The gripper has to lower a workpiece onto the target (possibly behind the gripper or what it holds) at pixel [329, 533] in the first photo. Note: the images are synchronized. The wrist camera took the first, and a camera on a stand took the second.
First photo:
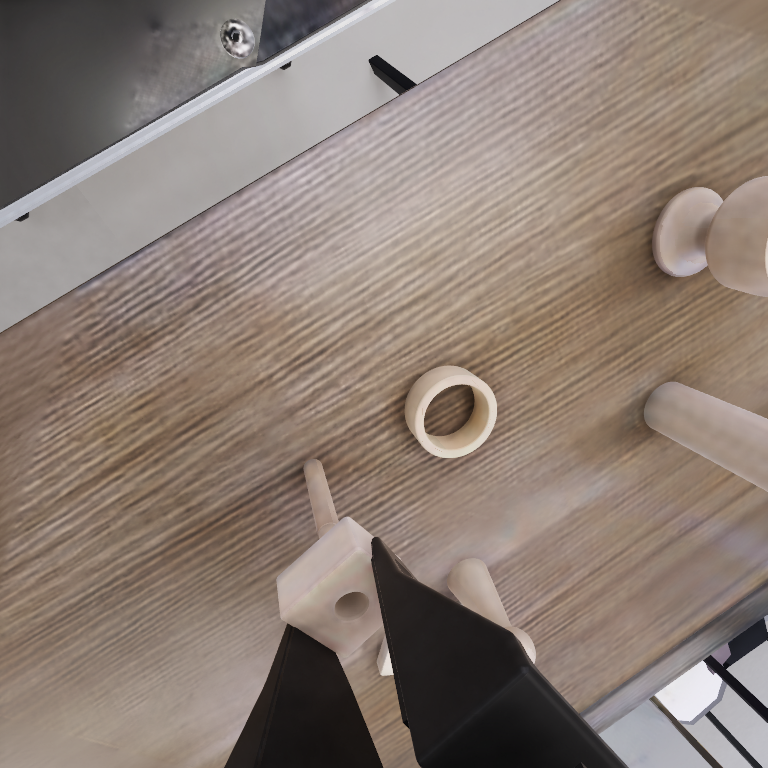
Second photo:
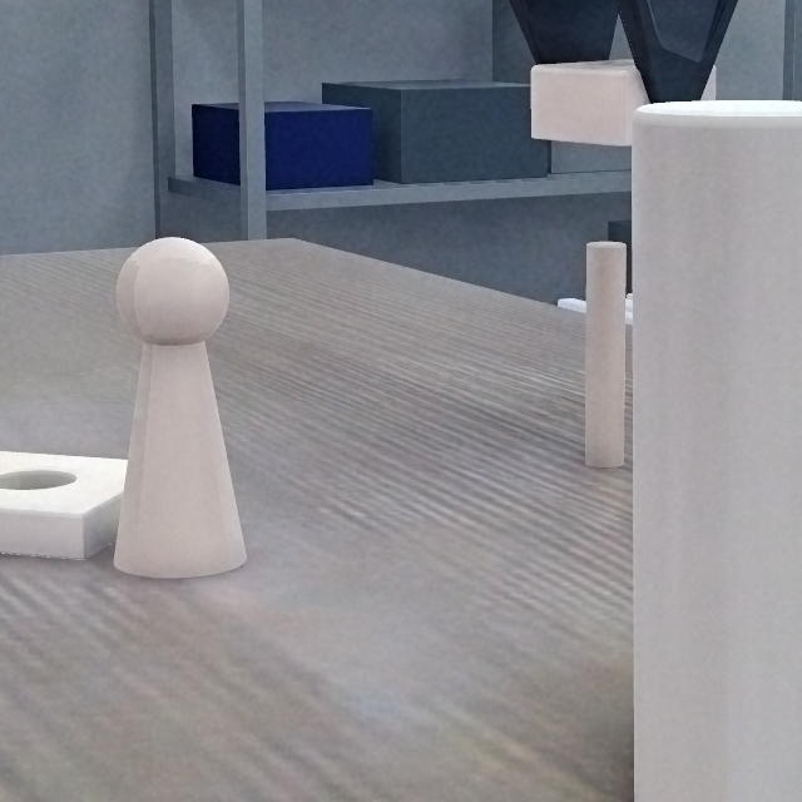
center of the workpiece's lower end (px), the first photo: (340, 569)
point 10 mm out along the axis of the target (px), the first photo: (334, 551)
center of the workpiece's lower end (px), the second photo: (623, 137)
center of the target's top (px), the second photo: (606, 243)
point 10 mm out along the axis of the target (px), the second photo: (606, 197)
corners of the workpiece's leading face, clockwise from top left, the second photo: (528, 138), (624, 129), (720, 137), (622, 146)
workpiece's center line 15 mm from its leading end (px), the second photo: (623, 67)
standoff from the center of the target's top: 23.1 mm
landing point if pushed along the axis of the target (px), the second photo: (621, 243)
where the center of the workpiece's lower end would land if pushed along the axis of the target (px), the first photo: (329, 525)
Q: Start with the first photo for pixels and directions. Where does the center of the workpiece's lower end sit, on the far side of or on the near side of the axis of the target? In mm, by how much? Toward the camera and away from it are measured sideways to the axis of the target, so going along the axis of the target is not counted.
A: near side, 3.4 mm
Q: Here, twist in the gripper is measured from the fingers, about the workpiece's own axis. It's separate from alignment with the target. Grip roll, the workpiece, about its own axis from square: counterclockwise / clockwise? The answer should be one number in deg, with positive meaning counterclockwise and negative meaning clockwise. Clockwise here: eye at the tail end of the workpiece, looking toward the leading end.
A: 0.8
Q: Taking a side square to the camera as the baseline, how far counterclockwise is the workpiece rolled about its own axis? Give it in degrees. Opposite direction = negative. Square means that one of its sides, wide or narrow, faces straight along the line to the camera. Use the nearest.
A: 28.7
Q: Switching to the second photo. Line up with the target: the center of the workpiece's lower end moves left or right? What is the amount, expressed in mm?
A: left, 3.4 mm
